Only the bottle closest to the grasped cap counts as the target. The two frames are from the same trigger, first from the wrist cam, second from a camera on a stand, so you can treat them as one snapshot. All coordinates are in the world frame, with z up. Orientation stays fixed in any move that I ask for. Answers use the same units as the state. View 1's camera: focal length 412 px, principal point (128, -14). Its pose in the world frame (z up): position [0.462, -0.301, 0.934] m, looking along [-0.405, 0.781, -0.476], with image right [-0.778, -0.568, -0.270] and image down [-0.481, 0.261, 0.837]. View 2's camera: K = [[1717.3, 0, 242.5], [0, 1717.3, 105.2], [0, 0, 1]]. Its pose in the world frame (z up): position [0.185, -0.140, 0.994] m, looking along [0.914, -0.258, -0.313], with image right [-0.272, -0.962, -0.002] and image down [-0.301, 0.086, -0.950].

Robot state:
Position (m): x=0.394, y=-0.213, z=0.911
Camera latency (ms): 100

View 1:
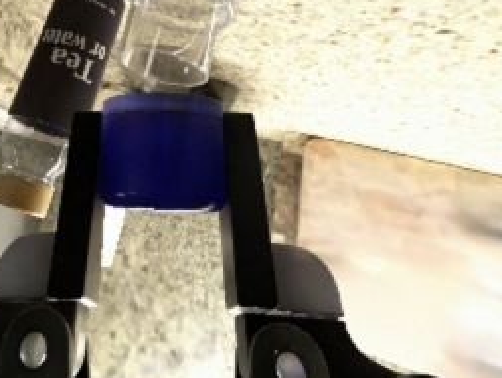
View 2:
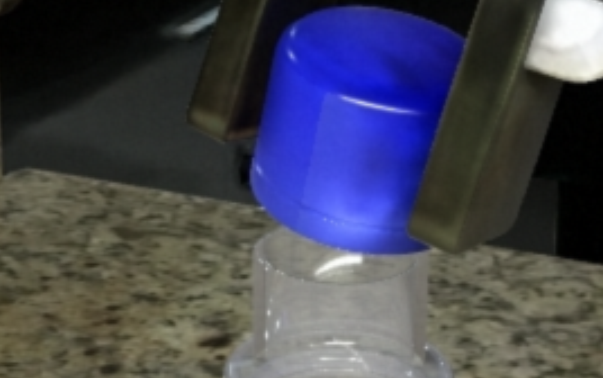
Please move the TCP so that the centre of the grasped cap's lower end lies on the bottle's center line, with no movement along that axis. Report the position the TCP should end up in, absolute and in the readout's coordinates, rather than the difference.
x=0.396, y=-0.211, z=0.911
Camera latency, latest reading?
100 ms
